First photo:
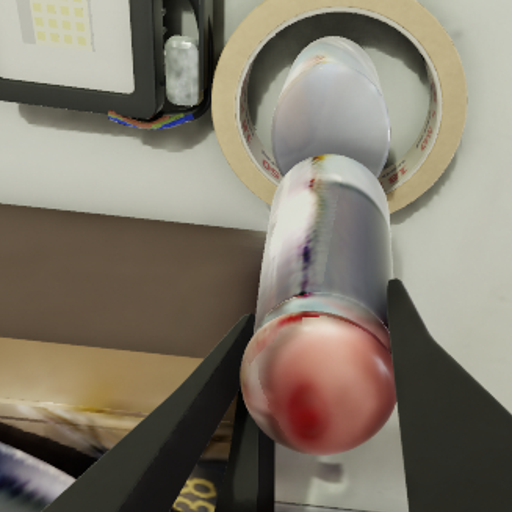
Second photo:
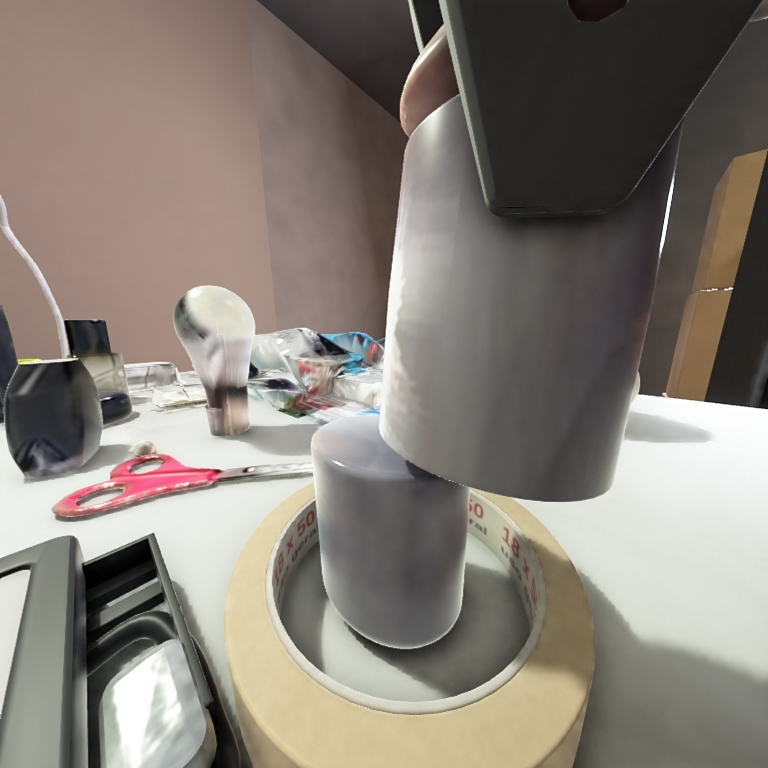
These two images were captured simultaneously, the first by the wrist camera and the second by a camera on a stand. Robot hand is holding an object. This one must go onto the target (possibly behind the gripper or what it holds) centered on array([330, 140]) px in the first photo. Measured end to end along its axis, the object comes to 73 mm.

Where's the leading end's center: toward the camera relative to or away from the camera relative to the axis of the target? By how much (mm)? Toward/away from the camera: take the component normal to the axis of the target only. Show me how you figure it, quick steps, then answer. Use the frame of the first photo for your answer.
The first photo: leading end at [329, 219], target at [330, 140]
The second photo: leading end at [477, 439], target at [386, 437]
Let g be the gap along the axis, d the offset away from the first photo's camera, and s the offset to the right in the first photo
s ≈ 0.8 mm
In the first photo it looks 26.3 mm out along the axis: 0.38 g + 0.93 d - 0.01 s = 26.3
In the second photo it looks -0.7 mm out along the axis: 0.92 g - 0.24 d + 0.32 s = -0.7
Solving: g = 5.7 mm, d = 25.9 mm
Final answer: away, 25.9 mm
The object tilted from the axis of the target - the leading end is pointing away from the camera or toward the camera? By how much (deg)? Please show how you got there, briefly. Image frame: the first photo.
If it were straight, the object would be seen about 31° from end-on
It's seen about 35° from end-on
Its tail end leans 35 - 31 = 4° away from the camera, so its leading end points toward the camera
Final answer: toward, 4°
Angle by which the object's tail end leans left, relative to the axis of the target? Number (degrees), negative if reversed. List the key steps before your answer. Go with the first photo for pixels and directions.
Leading end at [329, 219]
50 mm back along its center line: [324, 333]
If it were straight, that would be at [326, 323]
The difference has a component of 1.1 px left
At about 3.98 px/mm, that's 1.1 / 3.98 = 0.3 mm
Its tail end leans asin(0.3 / 50) = 0° that way
Final answer: 0
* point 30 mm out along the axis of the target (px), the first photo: [328, 183]
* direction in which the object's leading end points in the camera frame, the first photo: [0.06, -0.54, 0.84]
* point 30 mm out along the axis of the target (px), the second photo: [385, 333]
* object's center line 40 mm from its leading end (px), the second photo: [503, 254]
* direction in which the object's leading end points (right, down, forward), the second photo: [-0.04, 0.96, 0.26]
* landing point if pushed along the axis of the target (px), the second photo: [476, 462]
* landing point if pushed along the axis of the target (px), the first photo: [329, 210]
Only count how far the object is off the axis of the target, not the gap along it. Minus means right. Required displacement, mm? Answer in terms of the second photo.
23.5 mm
